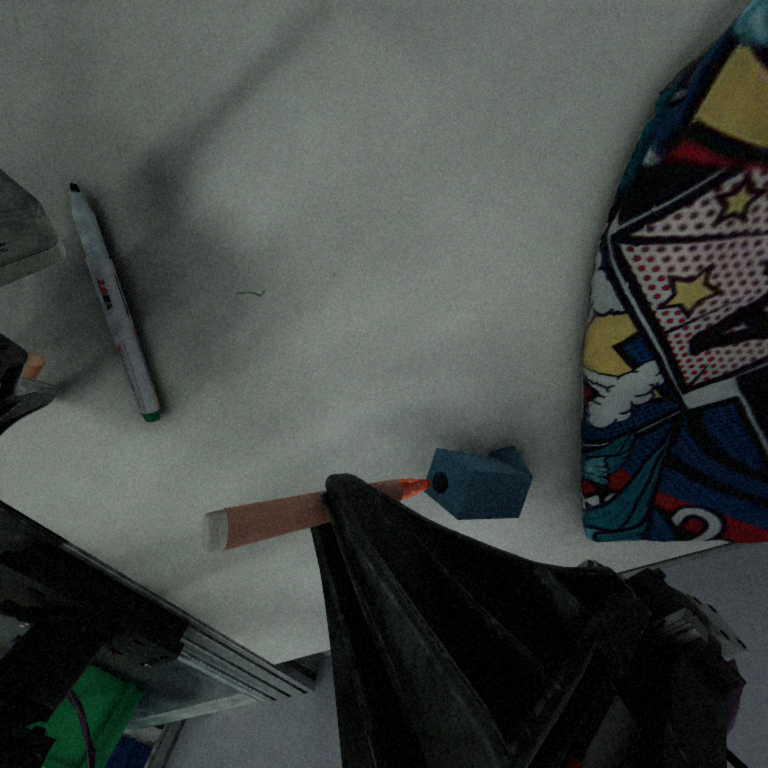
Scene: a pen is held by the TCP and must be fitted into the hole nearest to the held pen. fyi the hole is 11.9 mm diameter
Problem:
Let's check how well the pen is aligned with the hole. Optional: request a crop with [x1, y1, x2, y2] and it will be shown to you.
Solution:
[380, 430, 480, 530]
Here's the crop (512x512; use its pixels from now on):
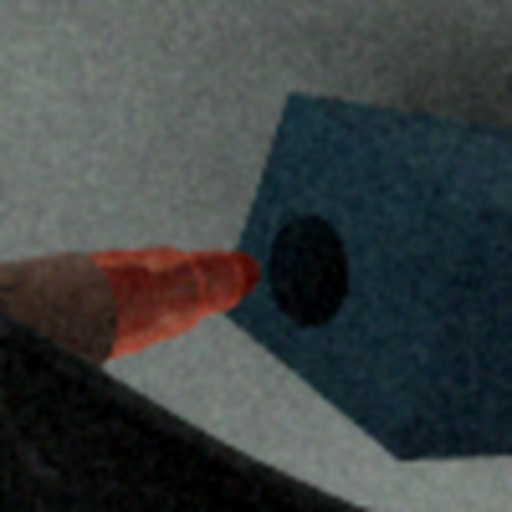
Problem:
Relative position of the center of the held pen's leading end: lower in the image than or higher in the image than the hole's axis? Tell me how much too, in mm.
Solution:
0.3 mm lower
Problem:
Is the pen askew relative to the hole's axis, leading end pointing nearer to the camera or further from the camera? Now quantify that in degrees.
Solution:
6° further
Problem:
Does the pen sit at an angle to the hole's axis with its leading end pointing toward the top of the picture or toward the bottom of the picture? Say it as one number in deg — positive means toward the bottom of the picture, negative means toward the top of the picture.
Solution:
-10
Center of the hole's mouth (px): [307, 270]
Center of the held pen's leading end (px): [256, 269]
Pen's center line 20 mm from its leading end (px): [126, 298]
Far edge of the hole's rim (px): [268, 267]
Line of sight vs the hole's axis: 43°
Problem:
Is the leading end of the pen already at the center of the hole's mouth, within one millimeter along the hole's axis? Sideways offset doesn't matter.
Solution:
No
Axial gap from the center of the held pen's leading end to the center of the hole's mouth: 7.9 mm
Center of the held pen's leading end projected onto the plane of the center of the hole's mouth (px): [308, 273]
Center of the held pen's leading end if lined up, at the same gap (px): [255, 266]
